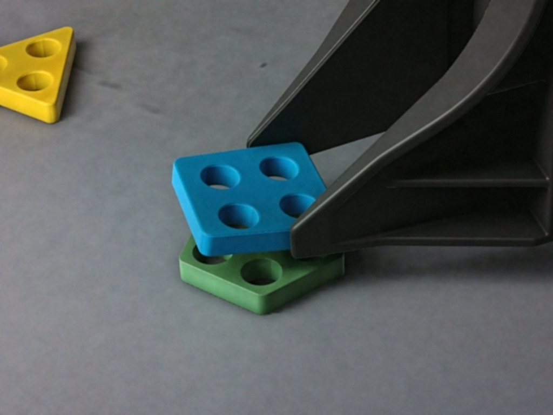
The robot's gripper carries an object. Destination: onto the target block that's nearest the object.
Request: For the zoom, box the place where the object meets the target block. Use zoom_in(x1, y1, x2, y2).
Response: zoom_in(90, 95, 410, 415)
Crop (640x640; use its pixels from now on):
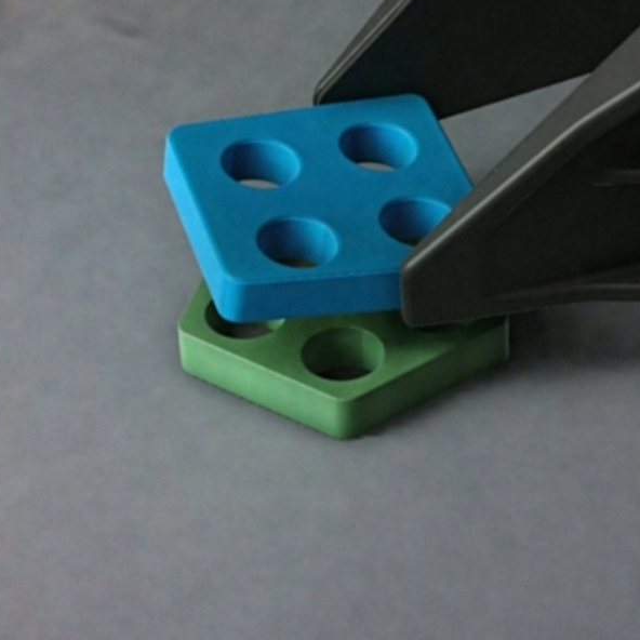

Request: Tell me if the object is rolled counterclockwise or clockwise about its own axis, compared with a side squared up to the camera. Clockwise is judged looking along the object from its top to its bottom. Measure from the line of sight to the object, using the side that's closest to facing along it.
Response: Counterclockwise

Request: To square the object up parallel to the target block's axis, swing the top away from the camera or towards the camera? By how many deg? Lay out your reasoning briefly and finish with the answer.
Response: Bottom at (327, 231)
10 mm back along its center line: (333, 181)
If it were straight, that would be at (324, 181)
The difference has a component of 0.9 px towards the camera
At about 3.95 px/mm, that's 0.9 / 3.95 = 0.2 mm
Its top leans asin(0.2 / 10) = 1° that way, so its bottom points away from the camera
Answer: Away, 1 degree

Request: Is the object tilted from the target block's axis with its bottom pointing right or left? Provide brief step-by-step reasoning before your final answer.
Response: Bottom at (327, 231)
10 mm back along its center line: (333, 181)
If it were straight, that would be at (324, 181)
The difference has a component of 9.1 px right
At about 6.45 px/mm, that's 9.1 / 6.45 = 1.4 mm
Its top leans asin(1.4 / 10) = 8° that way, so its bottom points left
Answer: Left

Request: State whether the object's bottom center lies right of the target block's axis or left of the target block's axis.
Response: Left

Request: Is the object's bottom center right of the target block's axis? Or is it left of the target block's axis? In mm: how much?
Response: Left, 2.0 mm

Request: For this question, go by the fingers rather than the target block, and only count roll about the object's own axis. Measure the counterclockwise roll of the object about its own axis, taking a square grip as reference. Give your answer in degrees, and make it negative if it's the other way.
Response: 0

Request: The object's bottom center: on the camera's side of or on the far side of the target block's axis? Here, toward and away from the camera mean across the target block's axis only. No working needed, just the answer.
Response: Far side

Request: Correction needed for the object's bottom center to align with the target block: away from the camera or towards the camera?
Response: Towards
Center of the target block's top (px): (343, 290)
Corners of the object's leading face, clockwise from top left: (153, 164), (417, 131), (506, 300), (229, 339)
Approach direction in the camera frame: [0.04, 0.78, 0.62]
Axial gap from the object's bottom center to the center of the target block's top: 11.1 mm
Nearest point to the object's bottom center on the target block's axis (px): (340, 235)
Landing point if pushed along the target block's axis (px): (330, 286)
